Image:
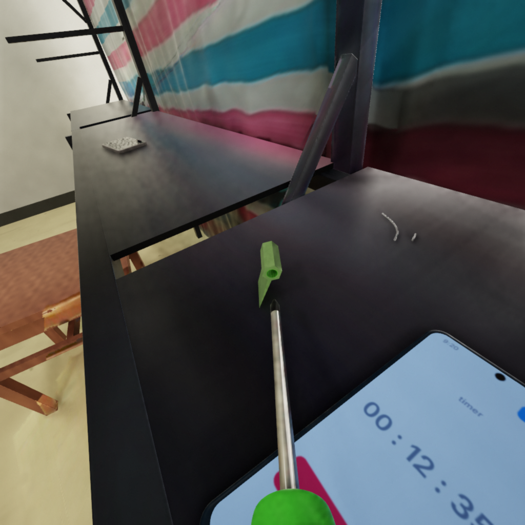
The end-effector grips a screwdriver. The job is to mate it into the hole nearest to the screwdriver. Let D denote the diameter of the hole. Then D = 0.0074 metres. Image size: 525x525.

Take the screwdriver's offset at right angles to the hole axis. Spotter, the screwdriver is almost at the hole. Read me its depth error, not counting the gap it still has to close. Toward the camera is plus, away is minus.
-5.6 mm
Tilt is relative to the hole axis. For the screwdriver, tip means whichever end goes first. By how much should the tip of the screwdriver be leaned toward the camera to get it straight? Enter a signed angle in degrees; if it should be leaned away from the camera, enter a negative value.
15°
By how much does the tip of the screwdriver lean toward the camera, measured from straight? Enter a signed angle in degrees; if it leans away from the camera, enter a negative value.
-15°
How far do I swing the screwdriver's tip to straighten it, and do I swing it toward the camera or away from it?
15°, toward the camera
